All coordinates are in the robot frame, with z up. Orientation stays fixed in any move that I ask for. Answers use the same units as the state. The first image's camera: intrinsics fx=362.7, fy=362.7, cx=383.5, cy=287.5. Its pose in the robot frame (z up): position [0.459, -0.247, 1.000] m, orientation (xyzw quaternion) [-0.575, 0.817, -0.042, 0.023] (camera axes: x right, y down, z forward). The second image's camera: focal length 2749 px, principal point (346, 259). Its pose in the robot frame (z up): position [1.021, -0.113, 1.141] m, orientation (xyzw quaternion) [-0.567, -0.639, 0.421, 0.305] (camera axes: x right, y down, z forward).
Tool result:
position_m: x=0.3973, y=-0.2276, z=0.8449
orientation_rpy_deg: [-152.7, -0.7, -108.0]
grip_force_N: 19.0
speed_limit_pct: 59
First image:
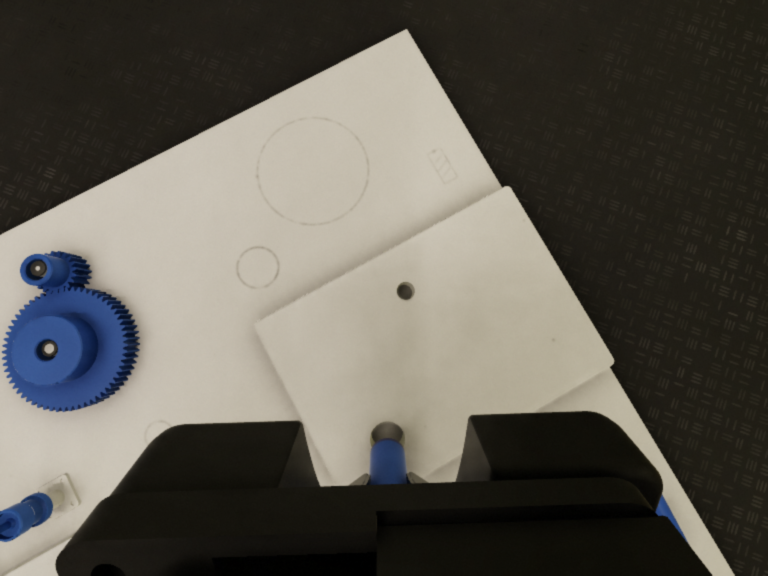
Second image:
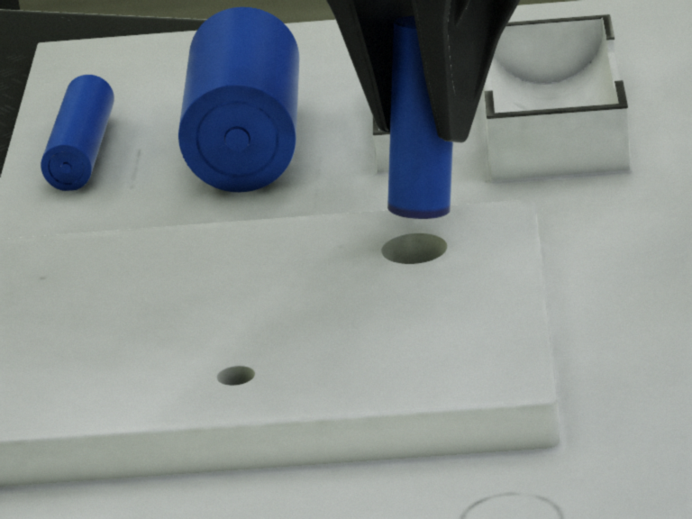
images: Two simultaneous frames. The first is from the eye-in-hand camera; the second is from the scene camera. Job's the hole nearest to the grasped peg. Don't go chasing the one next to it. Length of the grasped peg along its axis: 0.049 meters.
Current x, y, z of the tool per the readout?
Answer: x=0.3973, y=-0.2276, z=0.8449
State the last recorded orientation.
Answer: [-152.7, -0.7, -108.0]
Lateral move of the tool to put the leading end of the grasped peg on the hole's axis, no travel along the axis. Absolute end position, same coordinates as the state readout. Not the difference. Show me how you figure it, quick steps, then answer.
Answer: Now at x=0.3973, y=-0.2276, z=0.8449
Move by x=0.0033, y=-0.0014, z=0.0000
x: 0.3973 + 0.0033 = 0.4006
y: -0.2276 - 0.0014 = -0.2290
z: 0.8449 + 0.0000 = 0.8449
Answer: x=0.4006, y=-0.2290, z=0.8449
